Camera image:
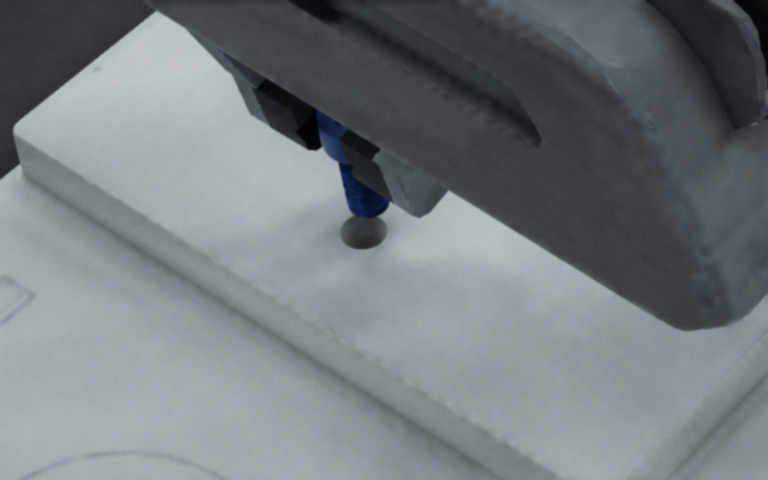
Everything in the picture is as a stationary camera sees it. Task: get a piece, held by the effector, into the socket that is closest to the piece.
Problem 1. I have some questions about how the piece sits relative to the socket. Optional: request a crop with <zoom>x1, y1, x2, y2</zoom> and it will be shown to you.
<zoom>320, 170, 440, 290</zoom>
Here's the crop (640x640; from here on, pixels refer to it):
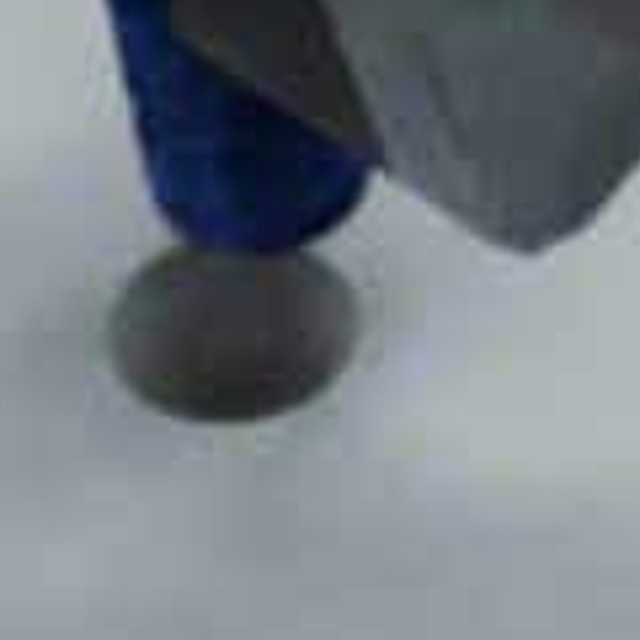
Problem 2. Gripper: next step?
Swing the piece's top 3.0° to the right and 7.2° further from the camera, pivoting on its leading end. Shift the piece 1.7 mm to the left and 1.4 mm nearer to the camera. Then slide it straight in.
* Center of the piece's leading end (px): x=262, y=172
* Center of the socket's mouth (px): x=232, y=326
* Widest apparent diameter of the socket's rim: 249 px
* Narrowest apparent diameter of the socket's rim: 182 px
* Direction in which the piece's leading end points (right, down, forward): [0.11, 0.56, 0.82]
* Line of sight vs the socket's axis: 42.4°
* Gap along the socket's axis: 6.4 mm
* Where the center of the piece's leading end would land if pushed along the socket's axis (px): x=275, y=293
